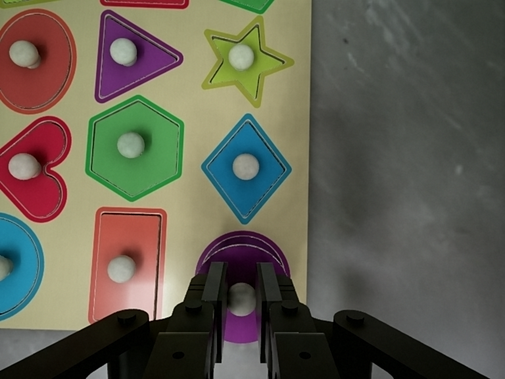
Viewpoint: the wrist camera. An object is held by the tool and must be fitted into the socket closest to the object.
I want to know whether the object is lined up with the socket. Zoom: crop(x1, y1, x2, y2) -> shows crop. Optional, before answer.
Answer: crop(120, 160, 310, 350)
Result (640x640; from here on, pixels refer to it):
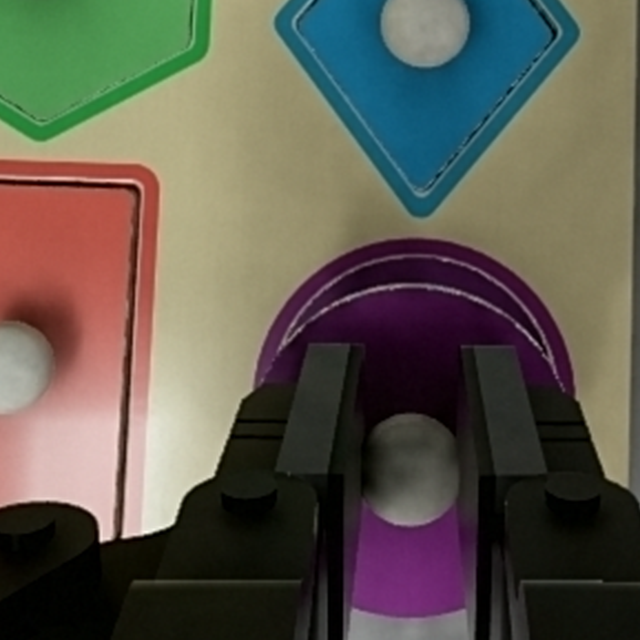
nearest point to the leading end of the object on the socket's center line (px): x=412, y=428
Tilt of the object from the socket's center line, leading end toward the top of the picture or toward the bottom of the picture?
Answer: up
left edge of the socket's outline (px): x=270, y=400
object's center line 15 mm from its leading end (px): x=409, y=478
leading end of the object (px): x=411, y=445
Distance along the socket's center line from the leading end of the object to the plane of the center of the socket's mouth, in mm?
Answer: Hard to tell when looking along the axis: probably 20 to 41 mm. A side view would help.
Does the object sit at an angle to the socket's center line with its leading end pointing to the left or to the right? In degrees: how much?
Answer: 0 degrees
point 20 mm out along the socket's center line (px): x=412, y=421
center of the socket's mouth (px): x=414, y=400
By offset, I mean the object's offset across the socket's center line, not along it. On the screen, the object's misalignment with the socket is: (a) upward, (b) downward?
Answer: (b) downward
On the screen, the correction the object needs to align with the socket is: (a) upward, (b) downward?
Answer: (a) upward
